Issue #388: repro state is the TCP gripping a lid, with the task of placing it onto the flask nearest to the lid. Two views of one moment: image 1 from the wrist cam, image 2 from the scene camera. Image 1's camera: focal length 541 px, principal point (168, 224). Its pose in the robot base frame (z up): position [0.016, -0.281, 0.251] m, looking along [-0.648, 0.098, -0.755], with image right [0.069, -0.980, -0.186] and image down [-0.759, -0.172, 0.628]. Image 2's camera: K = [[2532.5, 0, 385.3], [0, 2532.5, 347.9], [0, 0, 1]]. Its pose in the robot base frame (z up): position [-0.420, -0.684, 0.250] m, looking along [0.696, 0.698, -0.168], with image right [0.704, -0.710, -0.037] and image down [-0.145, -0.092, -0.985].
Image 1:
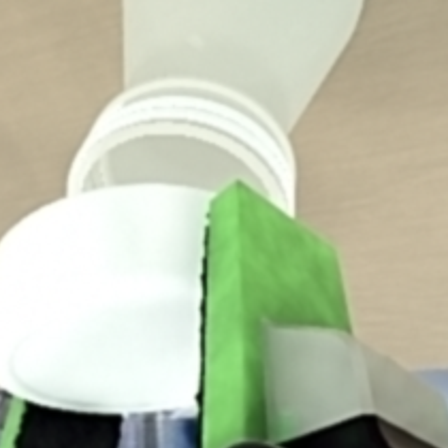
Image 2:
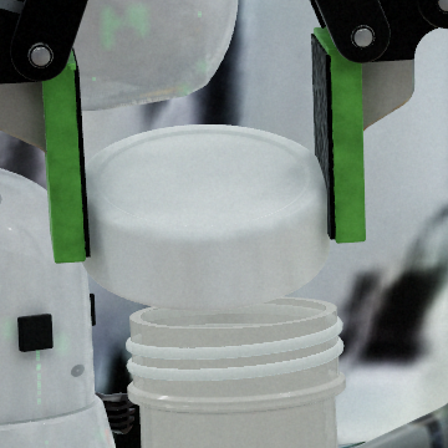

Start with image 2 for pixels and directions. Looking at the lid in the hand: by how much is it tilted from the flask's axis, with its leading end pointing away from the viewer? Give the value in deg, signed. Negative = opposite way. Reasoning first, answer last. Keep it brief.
If it were straight, the lid would be seen about 83° from end-on
It's seen about 62° from end-on
Its rear end leans 83 - 62 = 21° toward the viewer, so its leading end points away from the viewer
Final answer: 21
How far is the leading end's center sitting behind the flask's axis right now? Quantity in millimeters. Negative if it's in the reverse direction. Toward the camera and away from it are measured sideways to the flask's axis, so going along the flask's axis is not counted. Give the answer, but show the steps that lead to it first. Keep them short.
Image 2: leading end at (205, 251), flask at (231, 311)
Image 1: leading end at (139, 273), flask at (173, 220)
Let g be the gap along the axis, d the offset away from image 2's camera, and s the offset to the right in image 2
s ≈ -5.2 mm
In image 2 it looks 13.4 mm out along the axis: 0.99 g + 0.15 d = 13.4
In image 1 it looks -3.6 mm across the axis (right is positive): -0.84 d + 0.55 s = -3.6
Solving: g = 13.4 mm, d = 0.9 mm
Final answer: 0.9
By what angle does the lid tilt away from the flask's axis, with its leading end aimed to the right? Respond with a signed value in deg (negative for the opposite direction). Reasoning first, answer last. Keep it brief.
Leading end at (205, 251)
10 mm back along its center line: (204, 211)
If it were straight, that would be at (202, 206)
The difference has a component of 1.0 px to the right
At about 4.62 px/mm, that's 1.0 / 4.62 = 0.2 mm
Its rear end leans asin(0.2 / 10) = 1° that way, so its leading end points to the left
Final answer: -1
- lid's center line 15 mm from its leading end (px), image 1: (144, 346)
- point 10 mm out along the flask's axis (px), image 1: (164, 252)
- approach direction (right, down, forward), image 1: [0.19, -0.63, 0.76]
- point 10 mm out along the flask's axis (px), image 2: (229, 266)
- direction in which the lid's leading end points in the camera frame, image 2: [-0.01, 0.86, 0.51]
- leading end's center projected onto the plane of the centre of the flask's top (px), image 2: (208, 312)
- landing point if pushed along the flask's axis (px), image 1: (153, 229)
